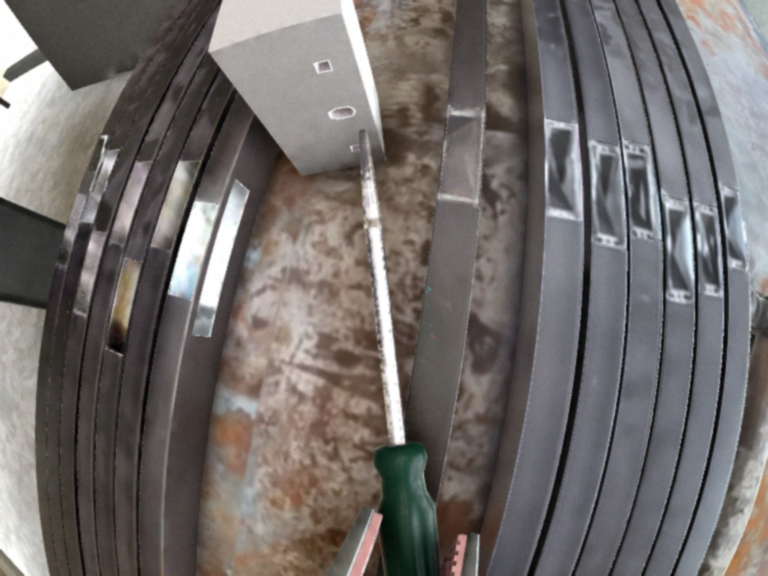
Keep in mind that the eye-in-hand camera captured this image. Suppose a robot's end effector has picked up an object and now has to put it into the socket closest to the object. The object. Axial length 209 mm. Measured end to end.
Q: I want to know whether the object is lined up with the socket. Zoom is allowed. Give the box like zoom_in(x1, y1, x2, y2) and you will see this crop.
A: zoom_in(320, 80, 430, 190)
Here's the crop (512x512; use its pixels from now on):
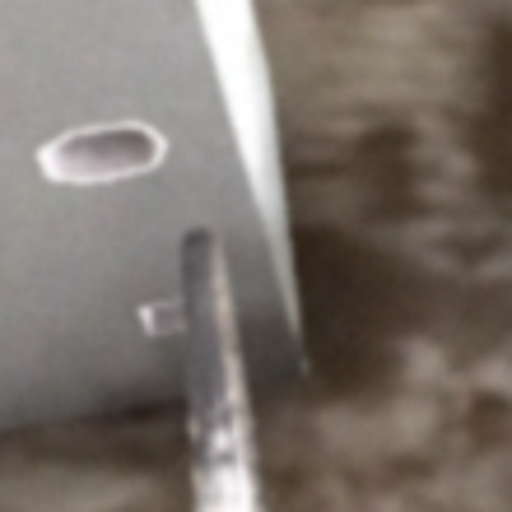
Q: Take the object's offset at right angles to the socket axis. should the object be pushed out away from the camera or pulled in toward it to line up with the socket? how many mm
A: pushed out away from the camera, 2.9 mm
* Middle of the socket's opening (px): (103, 153)
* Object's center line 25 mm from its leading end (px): (225, 460)
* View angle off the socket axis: 51°
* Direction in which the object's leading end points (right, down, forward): [-0.11, -0.97, 0.22]
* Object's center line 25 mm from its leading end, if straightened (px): (222, 464)
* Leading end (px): (200, 230)
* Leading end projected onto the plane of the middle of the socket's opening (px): (190, 128)
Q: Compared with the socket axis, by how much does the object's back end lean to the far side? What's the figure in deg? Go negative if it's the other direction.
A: -2
